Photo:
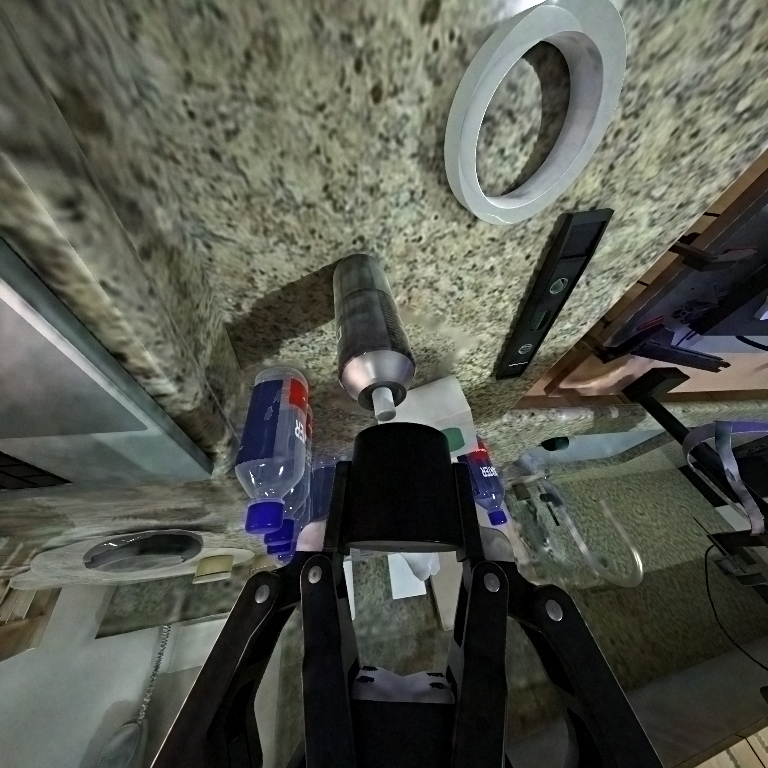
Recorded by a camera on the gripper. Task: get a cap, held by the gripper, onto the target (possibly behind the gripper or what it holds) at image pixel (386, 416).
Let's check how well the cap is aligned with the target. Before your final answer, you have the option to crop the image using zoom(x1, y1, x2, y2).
zoom(310, 380, 470, 540)
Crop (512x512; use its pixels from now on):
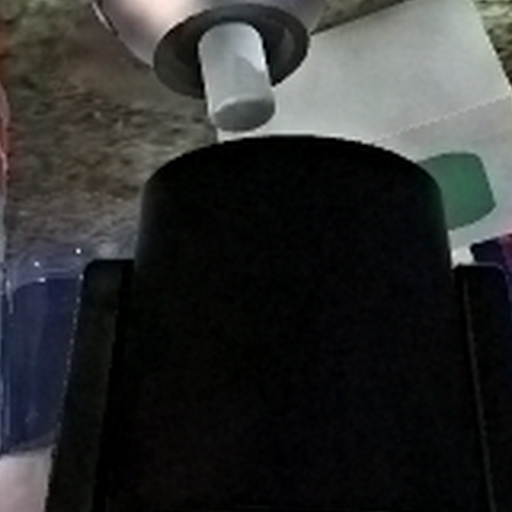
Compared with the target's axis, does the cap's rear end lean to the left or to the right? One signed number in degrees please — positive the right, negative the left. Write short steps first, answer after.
Leading end at [290, 208]
30 mm back along its center line: [293, 398]
If it were straight, that would be at [331, 395]
The difference has a component of 37.7 px to the left
At about 6.77 px/mm, that's 37.7 / 6.77 = 5.6 mm
Its rear end leans asin(5.6 / 30) = 11° that way, so its leading end points to the right
Answer: -11
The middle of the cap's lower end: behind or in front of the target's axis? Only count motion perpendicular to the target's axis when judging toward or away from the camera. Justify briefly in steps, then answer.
Leading end at [290, 208], target at [243, 118]
Gap along the axis ≈ 15.6 mm
Pushed straight on, it lands at [273, 130]
Its miss has a component of 18.3 px away from the viewer
Scale that way ≈ 2.85 px/mm
Offset = 18.3 / 2.85 = 6.4 mm
Answer: behind
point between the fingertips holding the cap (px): [291, 263]
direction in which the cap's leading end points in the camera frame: [0.03, -0.78, 0.62]
